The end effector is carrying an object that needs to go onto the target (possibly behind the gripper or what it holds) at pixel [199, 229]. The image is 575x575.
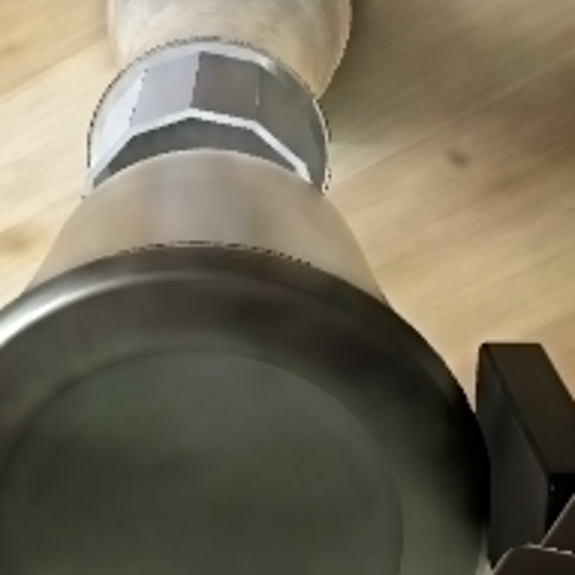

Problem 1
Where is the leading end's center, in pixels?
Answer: (206, 305)
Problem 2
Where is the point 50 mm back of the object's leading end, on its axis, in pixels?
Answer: (199, 477)
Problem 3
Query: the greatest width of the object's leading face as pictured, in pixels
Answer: 330 px
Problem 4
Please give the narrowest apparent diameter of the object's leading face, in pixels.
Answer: 301 px
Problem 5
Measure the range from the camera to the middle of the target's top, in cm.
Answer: 27.0 cm
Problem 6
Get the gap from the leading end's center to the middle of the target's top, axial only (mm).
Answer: 42.3 mm
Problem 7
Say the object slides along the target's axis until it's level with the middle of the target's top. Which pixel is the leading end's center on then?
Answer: (216, 208)
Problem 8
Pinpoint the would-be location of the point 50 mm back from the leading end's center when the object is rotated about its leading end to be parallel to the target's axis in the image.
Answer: (188, 472)
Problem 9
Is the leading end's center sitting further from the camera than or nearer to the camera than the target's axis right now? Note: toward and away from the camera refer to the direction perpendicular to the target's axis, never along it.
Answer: nearer
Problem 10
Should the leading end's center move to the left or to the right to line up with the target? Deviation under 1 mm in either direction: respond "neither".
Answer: left
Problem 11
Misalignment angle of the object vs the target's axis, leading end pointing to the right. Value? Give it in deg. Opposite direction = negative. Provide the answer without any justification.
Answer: -2
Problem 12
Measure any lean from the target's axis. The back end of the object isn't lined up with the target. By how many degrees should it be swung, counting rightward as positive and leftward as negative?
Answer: -2°
